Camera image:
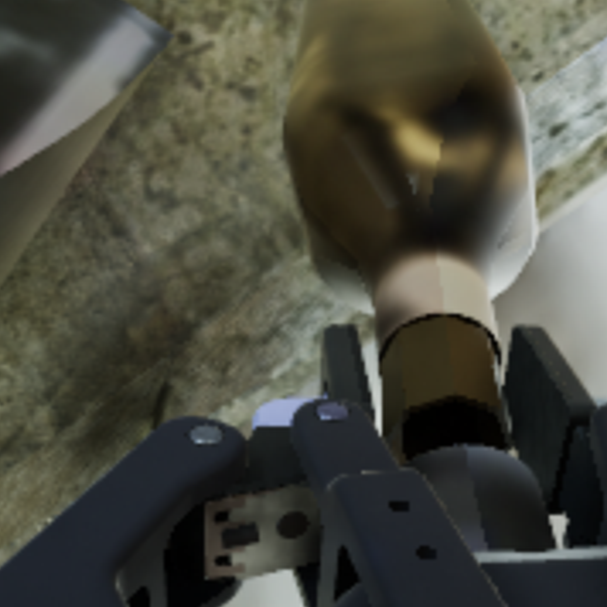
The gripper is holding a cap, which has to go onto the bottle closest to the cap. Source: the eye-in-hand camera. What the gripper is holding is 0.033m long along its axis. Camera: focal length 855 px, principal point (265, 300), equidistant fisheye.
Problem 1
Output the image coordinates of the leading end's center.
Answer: (453, 505)

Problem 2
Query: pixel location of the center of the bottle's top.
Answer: (449, 445)

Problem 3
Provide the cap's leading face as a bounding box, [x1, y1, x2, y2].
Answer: [367, 441, 538, 561]

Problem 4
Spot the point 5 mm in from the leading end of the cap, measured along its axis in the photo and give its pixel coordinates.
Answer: (457, 526)

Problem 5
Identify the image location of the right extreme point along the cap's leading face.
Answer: (538, 490)

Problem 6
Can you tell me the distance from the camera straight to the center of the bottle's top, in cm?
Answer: 16.6 cm

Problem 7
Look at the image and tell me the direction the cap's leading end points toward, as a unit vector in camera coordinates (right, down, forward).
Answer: [0.02, -0.54, 0.84]

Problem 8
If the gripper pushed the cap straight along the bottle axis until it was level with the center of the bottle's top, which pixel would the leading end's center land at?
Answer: (446, 439)

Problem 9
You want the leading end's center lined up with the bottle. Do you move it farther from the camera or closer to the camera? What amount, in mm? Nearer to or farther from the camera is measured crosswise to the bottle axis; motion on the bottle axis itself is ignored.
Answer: farther, 1.6 mm
